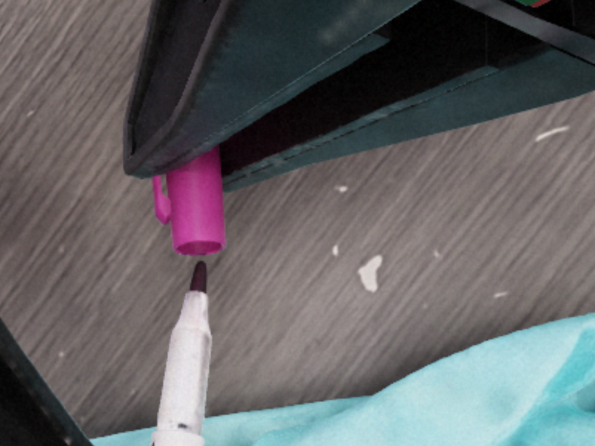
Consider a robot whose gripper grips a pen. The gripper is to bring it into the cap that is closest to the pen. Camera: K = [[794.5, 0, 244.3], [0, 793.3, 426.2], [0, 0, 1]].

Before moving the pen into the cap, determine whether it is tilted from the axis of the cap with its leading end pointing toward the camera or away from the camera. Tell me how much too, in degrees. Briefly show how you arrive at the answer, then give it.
If it were straight, the pen would be seen about 75° from end-on
It's seen about 64° from end-on
Its tail end leans 75 - 64 = 11° toward the camera, so its leading end points away from the camera
Answer: 11 degrees away
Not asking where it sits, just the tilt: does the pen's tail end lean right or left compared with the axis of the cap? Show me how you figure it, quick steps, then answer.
Leading end at (201, 261)
30 mm back along its center line: (182, 403)
If it were straight, that would be at (213, 409)
The difference has a component of 29.7 px left
At about 5.13 px/mm, that's 29.7 / 5.13 = 5.8 mm
Its tail end leans asin(5.8 / 30) = 11° that way, so its leading end points right
Answer: Left
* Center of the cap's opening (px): (199, 248)
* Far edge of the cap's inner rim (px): (200, 254)
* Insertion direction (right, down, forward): [-0.08, -1.00, 0.05]
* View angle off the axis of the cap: 74 degrees
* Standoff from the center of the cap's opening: 2.7 mm
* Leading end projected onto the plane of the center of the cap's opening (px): (200, 248)
